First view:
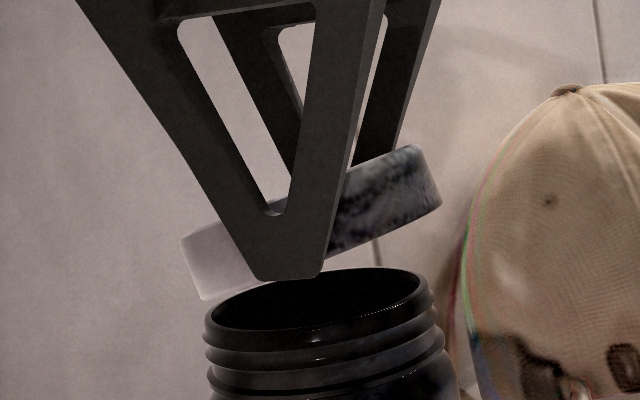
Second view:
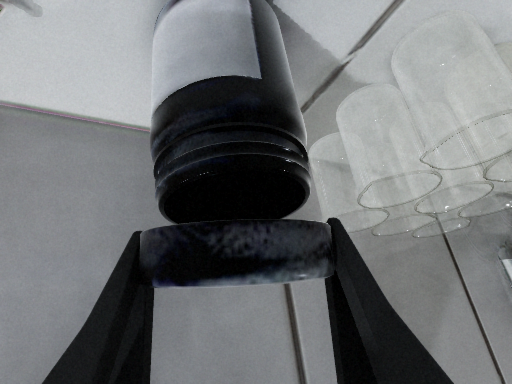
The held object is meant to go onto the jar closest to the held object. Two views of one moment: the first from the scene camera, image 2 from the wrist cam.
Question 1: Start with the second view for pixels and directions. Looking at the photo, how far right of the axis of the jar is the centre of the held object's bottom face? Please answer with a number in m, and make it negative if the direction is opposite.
-0.001
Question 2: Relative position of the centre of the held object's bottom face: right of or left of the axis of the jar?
left
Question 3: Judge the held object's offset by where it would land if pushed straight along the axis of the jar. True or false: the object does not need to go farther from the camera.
False
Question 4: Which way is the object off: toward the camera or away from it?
Toward the camera, 4 mm.
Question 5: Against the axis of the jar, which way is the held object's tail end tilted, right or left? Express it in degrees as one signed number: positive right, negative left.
-4
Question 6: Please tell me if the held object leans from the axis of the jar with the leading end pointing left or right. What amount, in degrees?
right, 4°
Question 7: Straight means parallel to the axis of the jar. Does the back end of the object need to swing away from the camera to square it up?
No
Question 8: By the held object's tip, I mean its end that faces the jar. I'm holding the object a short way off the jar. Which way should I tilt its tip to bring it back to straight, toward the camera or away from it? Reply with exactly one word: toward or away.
away
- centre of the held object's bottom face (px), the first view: (322, 251)
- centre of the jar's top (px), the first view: (315, 296)
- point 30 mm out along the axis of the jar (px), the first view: (294, 179)
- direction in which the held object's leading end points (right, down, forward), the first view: [0.37, 0.93, 0.02]
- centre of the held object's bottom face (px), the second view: (237, 231)
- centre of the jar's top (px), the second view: (236, 206)
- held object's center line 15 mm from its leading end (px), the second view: (238, 274)
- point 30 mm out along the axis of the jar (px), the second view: (245, 286)
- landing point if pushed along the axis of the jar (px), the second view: (234, 202)
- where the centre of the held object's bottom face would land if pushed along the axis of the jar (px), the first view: (330, 294)
